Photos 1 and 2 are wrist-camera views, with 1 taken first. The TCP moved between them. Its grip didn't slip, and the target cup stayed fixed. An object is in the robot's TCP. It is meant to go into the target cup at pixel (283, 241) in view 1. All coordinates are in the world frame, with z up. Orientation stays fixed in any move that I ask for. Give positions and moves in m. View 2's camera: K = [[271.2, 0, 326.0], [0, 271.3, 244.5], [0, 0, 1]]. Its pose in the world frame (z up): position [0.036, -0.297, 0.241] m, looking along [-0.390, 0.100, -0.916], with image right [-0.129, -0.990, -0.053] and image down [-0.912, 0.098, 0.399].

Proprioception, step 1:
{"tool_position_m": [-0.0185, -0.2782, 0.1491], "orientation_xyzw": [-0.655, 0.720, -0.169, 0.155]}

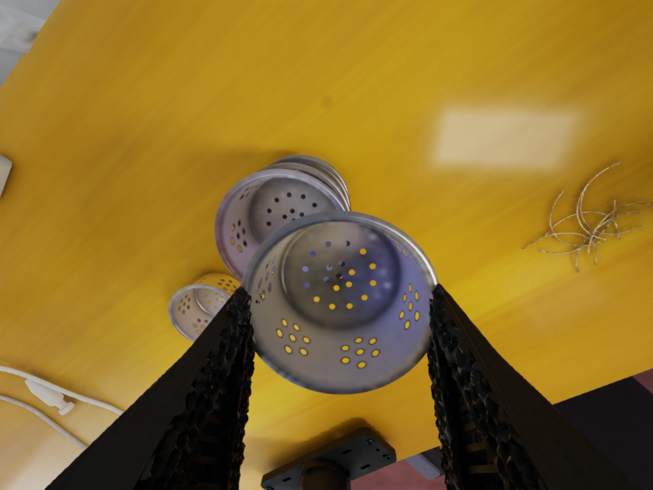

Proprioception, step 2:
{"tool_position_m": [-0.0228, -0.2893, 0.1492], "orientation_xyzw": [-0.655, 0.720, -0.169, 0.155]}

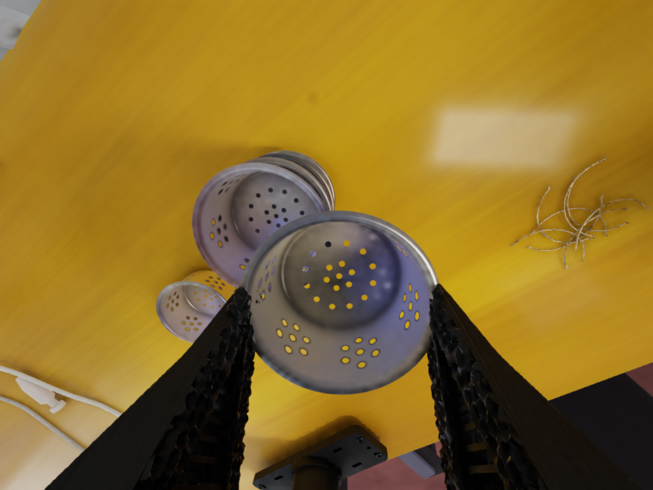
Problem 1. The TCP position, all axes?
[-0.0228, -0.2893, 0.1492]
